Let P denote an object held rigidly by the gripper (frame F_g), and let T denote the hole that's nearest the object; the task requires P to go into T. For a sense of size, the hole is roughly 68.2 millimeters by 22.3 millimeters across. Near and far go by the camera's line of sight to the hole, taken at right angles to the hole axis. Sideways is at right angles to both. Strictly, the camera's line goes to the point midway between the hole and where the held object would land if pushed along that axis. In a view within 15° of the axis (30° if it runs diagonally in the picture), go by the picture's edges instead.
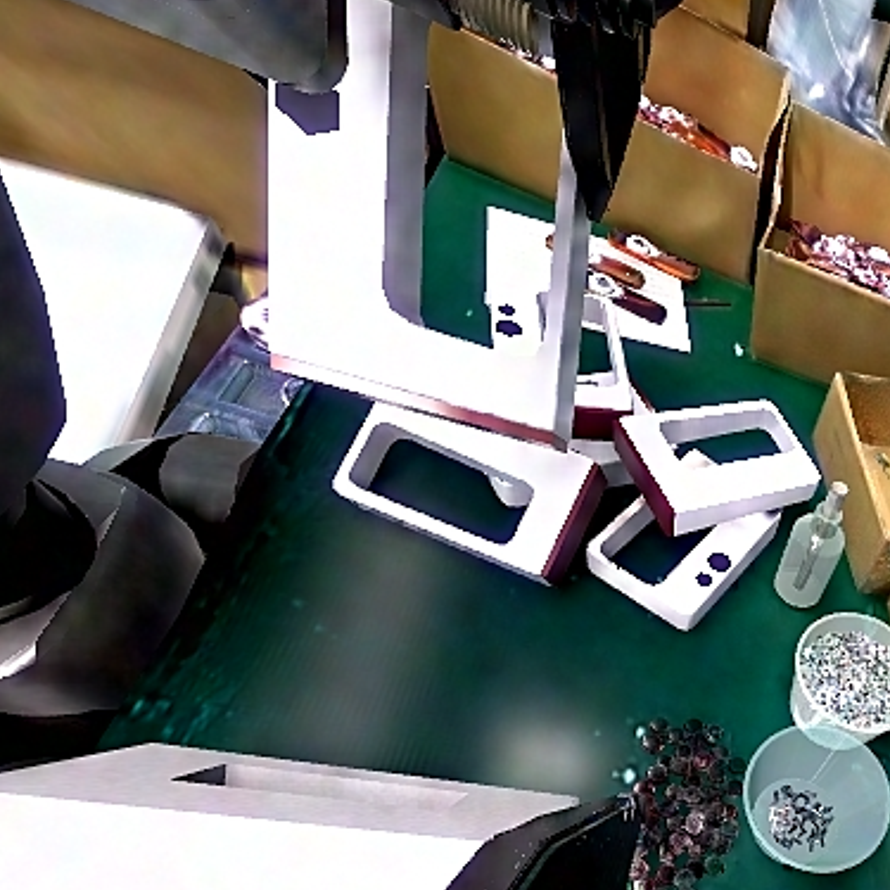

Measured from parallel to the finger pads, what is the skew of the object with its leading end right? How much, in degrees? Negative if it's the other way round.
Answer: 0
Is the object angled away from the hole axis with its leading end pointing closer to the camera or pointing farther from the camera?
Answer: Farther
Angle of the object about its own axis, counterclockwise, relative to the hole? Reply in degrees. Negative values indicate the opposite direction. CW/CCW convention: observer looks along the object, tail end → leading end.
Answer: 0
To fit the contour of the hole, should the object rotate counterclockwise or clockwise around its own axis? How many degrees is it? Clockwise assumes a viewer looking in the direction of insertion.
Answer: 0°
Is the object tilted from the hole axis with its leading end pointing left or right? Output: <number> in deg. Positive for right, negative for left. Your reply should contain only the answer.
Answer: 5
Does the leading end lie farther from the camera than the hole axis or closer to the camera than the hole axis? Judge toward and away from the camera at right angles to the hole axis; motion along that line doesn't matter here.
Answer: Closer
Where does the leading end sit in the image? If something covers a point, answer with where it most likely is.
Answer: [436, 415]
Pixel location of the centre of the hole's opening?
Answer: [335, 787]
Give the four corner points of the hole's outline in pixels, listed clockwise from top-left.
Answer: [167, 779], [226, 763], [469, 793], [443, 811]
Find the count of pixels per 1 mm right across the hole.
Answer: 4.2
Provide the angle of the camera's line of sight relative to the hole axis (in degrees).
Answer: 73°
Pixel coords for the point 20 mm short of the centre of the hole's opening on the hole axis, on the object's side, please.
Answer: [343, 727]
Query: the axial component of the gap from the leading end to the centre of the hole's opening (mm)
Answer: 118.6 mm
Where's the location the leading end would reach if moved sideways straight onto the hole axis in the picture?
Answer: [383, 411]
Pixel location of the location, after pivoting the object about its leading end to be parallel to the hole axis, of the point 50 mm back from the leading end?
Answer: [461, 233]
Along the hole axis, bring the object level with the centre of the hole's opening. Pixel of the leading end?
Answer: [382, 808]
